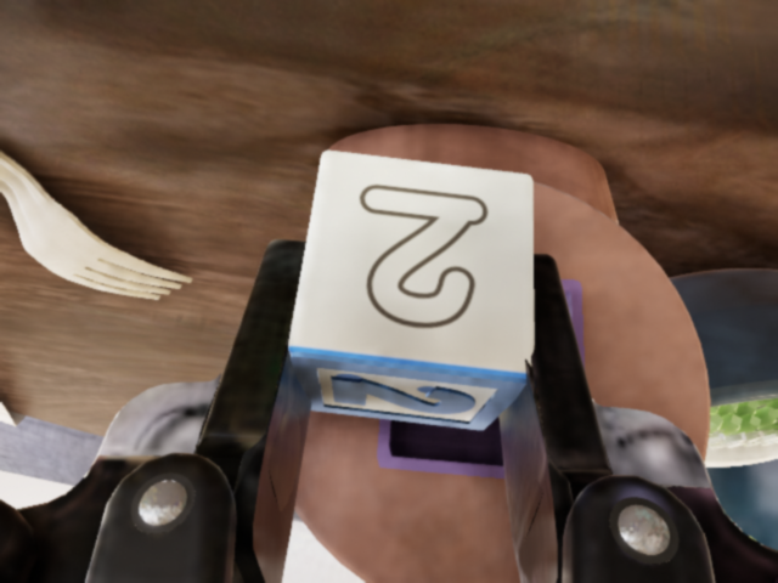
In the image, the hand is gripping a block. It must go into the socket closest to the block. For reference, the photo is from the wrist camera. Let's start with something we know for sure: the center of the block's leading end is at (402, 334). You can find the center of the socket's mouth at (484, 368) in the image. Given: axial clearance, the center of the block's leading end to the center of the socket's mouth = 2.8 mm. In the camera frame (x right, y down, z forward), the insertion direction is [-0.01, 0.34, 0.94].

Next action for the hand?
Tilt the block's back end 2° to the left and 5° toward the bottom of the picture, pivoting on its leading end. Shift the block 14.6 mm to the right and 5.5 mm toward the bottom of the picture. Then slide it straight in.
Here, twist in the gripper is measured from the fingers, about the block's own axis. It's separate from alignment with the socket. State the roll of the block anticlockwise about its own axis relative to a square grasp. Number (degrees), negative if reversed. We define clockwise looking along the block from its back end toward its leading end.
-2
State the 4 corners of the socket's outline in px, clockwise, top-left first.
(400, 275), (571, 288), (577, 472), (388, 458)
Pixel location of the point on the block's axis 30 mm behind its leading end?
(420, 253)
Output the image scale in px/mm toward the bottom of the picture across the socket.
5.5
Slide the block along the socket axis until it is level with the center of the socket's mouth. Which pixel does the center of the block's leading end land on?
(402, 338)
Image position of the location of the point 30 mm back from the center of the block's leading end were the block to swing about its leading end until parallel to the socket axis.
(410, 272)
